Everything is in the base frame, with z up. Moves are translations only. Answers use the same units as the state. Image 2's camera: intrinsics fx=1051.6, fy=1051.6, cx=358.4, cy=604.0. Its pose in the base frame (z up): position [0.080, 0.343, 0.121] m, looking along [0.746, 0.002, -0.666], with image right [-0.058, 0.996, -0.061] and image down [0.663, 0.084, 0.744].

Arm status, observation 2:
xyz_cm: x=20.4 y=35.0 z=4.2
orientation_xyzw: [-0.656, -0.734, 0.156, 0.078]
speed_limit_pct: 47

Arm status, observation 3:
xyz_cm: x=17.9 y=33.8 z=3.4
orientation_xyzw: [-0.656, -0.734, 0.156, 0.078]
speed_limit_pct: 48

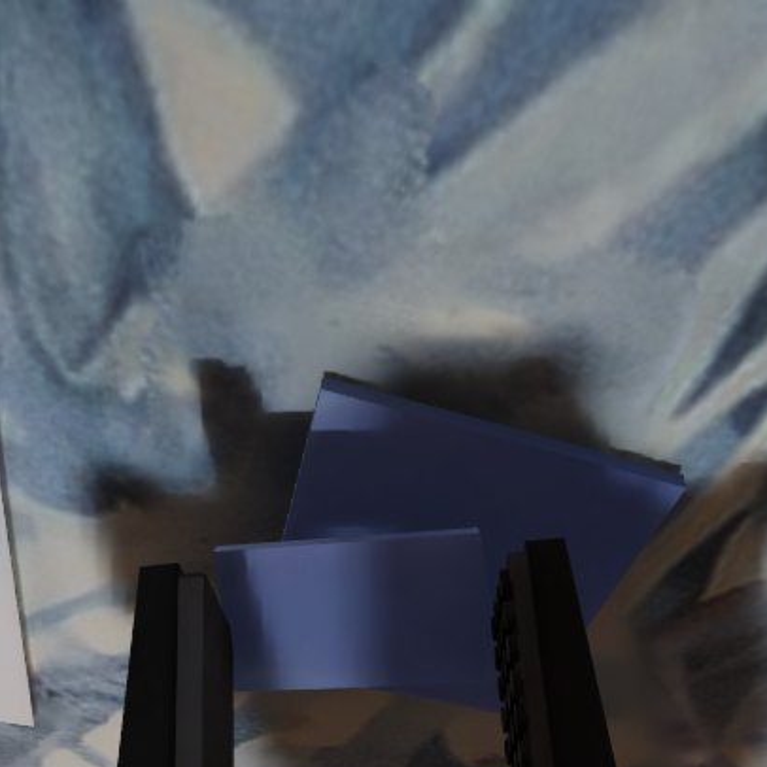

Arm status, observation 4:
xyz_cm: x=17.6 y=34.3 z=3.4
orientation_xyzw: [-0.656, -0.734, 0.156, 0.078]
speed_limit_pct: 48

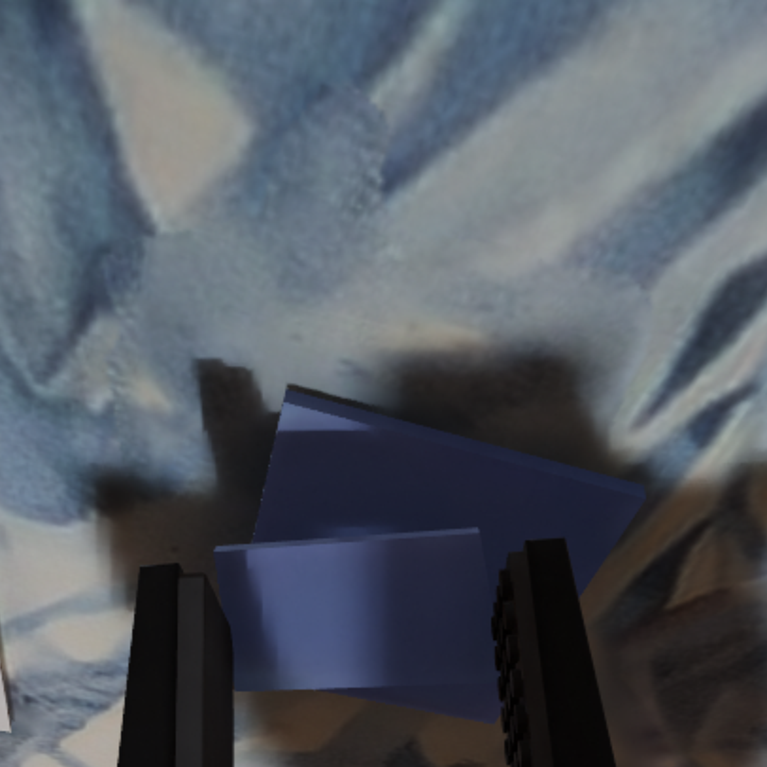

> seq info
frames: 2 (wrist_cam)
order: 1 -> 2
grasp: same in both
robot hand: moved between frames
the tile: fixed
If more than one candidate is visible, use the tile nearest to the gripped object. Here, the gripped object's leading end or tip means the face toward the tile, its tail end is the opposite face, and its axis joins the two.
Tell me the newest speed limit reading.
48%

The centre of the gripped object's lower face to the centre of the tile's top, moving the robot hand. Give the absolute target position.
x=19.8 y=35.1 z=0.9

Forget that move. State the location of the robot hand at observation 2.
x=20.4 y=35.0 z=4.2
